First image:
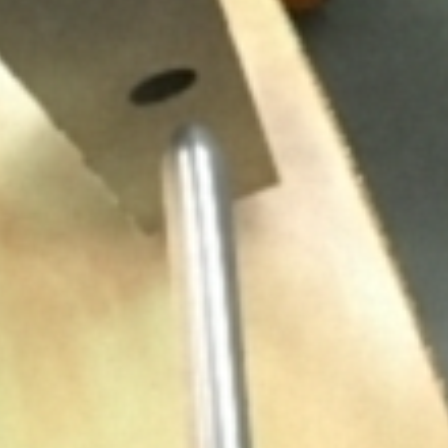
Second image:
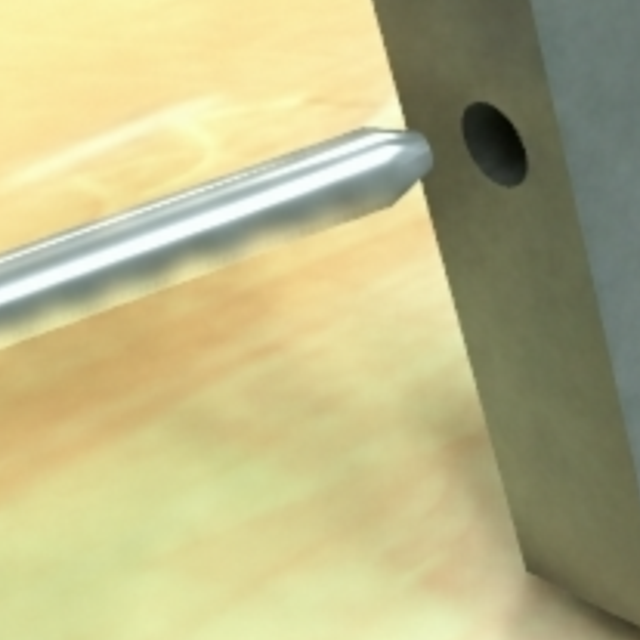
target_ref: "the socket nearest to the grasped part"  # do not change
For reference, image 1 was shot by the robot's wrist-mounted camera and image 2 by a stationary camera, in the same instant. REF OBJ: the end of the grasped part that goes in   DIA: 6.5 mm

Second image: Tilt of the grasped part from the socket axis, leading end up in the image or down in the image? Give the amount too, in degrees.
Down, 10.3 deg
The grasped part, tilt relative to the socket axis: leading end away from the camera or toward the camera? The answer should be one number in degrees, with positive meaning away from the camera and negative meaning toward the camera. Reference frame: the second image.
-16.0
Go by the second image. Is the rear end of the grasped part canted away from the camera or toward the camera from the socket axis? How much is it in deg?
Away, 16.0 deg
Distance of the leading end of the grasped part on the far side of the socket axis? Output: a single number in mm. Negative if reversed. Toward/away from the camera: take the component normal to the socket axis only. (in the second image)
-1.9
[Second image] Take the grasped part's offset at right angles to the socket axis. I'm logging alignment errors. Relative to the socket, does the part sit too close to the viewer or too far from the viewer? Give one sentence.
It sits too close to the viewer.
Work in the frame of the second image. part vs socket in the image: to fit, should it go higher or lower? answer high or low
low
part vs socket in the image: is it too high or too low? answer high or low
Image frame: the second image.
high
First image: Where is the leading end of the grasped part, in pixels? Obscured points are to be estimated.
x=191, y=128
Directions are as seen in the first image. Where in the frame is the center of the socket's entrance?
x=162, y=86
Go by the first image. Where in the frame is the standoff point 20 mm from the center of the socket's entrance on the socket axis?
x=242, y=243
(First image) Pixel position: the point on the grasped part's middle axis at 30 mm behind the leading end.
x=213, y=401
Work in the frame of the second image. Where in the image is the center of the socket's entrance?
x=494, y=145
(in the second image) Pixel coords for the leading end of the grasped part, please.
x=425, y=150
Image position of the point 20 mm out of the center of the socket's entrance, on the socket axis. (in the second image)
x=299, y=259
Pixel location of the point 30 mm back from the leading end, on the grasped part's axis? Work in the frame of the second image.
x=45, y=282
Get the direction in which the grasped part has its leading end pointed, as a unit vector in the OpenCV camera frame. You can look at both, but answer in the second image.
[0.90, -0.35, 0.28]
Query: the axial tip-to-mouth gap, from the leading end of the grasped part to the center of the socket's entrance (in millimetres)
7.0 mm
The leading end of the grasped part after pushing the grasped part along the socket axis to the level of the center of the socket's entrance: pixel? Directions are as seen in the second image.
x=490, y=112
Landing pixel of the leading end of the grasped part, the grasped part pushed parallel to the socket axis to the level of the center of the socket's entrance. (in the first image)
x=163, y=75
